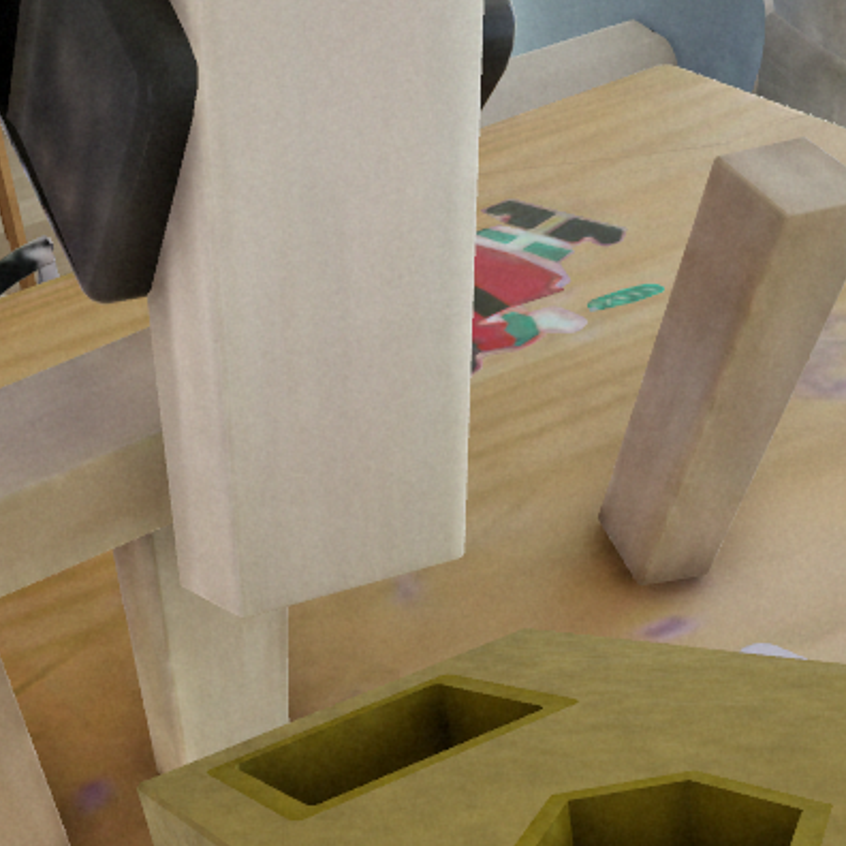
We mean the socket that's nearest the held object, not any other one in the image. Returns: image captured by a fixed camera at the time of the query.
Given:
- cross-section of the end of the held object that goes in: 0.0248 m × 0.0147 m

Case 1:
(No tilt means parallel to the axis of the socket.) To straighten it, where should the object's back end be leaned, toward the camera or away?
It should be leaned away from the camera.
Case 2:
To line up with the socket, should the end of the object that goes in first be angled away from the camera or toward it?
toward
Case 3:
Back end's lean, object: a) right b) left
a
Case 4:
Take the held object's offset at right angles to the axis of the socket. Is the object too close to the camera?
No.
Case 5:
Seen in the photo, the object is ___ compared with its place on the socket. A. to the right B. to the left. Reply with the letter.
B
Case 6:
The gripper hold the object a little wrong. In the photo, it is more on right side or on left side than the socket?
Left side
